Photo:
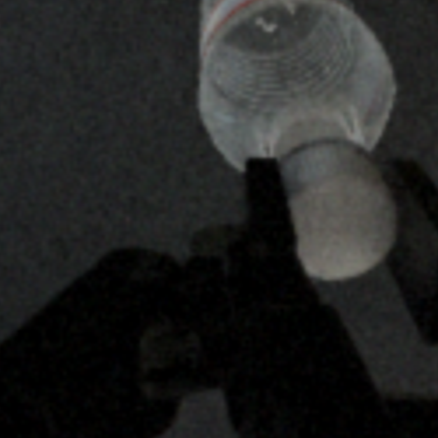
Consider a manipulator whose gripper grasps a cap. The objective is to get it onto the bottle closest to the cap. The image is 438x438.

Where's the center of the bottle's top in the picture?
(314, 156)
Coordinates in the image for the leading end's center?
(324, 192)
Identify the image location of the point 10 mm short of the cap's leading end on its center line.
(332, 213)
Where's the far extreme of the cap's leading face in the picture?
(339, 242)
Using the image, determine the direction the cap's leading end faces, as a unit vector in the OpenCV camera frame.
[0.01, -0.35, 0.94]
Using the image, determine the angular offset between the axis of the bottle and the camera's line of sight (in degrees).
26
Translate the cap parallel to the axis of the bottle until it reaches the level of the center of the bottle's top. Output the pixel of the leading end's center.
(308, 141)
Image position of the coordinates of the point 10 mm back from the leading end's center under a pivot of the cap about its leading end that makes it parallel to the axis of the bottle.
(331, 214)
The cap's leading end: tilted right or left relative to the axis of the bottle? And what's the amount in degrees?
2 degrees left
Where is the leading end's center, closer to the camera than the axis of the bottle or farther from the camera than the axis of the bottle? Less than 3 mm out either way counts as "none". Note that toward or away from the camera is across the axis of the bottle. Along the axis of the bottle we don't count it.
Closer
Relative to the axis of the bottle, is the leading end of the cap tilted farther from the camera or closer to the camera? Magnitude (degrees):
0 degrees
